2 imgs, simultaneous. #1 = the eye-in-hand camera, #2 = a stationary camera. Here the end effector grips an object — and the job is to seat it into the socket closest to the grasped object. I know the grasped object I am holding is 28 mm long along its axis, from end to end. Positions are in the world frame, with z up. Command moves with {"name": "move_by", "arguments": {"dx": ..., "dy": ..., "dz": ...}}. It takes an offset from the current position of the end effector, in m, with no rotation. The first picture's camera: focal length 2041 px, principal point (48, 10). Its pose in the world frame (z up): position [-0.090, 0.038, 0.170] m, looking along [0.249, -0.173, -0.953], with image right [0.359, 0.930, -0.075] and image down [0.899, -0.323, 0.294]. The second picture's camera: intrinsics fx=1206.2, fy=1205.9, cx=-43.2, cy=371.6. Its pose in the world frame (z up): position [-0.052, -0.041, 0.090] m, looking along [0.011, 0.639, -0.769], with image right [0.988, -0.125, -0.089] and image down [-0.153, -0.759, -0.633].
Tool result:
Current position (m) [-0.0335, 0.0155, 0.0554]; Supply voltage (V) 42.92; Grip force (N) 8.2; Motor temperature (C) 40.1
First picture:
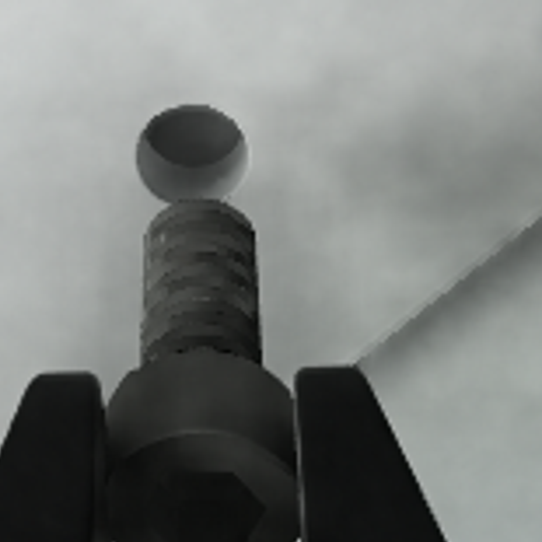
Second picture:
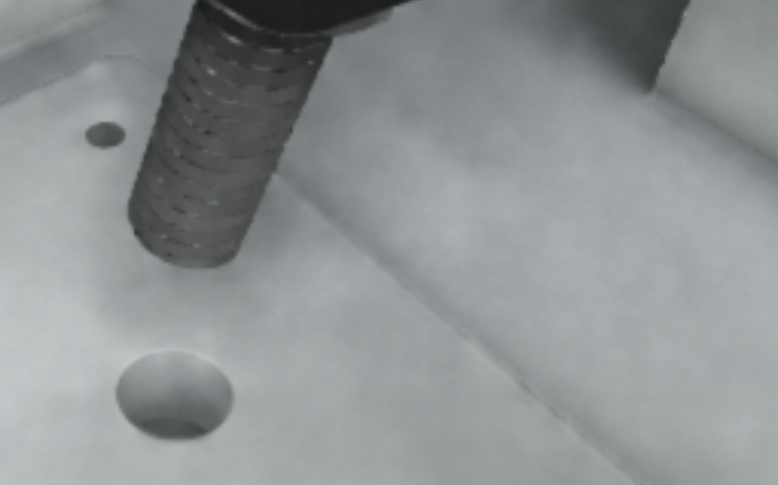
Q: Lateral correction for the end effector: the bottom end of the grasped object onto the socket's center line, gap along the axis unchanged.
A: {"name": "move_by", "arguments": {"dx": 0.0001, "dy": -0.0007, "dz": 0.0000}}
